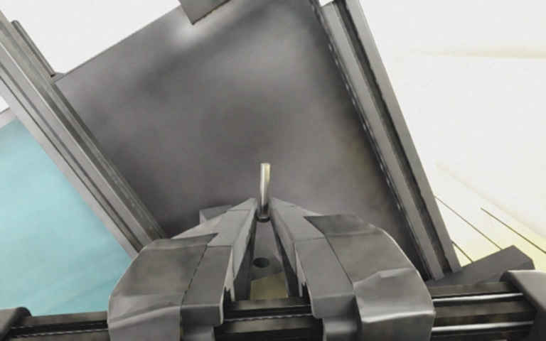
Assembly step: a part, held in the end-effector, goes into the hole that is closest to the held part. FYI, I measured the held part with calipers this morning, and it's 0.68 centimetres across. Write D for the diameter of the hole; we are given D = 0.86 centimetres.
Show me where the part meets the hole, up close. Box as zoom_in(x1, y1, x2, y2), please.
zoom_in(190, 140, 350, 300)
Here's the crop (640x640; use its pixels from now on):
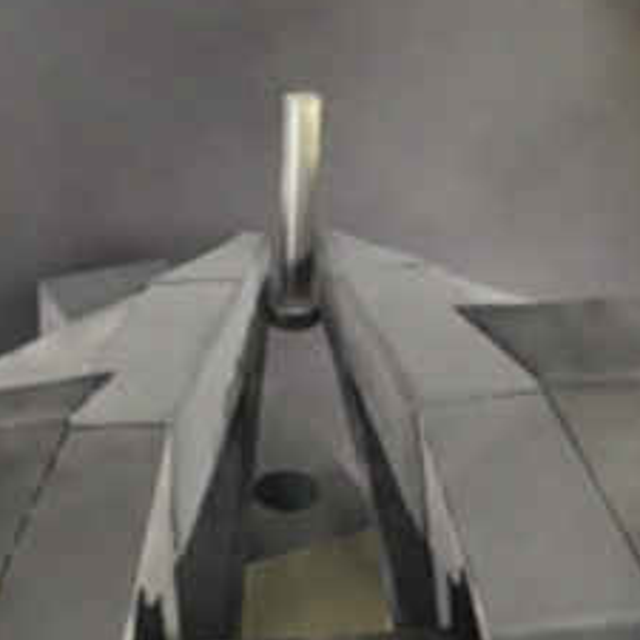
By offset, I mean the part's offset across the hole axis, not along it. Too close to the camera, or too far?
Too far.
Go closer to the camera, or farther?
Closer.
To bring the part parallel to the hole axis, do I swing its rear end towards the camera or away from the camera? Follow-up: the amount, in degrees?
towards, 0.9°
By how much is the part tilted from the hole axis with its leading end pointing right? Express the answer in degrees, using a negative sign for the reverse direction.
0.1
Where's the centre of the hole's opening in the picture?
(286, 490)
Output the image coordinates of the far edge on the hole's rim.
(286, 470)
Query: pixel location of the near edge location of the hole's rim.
(285, 511)
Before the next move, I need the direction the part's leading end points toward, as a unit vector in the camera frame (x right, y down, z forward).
[-0.03, 0.95, 0.32]
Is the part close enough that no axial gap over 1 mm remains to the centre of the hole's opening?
no
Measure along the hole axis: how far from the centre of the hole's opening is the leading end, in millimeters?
21.2 mm
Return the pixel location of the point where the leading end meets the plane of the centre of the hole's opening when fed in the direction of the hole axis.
(289, 467)
